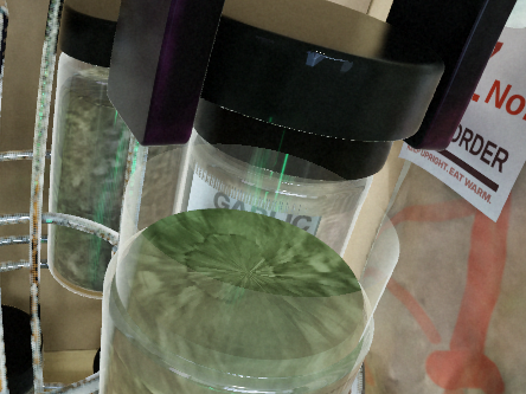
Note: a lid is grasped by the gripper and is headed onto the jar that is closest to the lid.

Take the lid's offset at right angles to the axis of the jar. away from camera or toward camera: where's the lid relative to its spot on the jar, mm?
away from camera, 26.3 mm

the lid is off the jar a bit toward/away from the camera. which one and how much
away, 26.3 mm

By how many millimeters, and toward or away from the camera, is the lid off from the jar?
26.3 mm away from the camera.
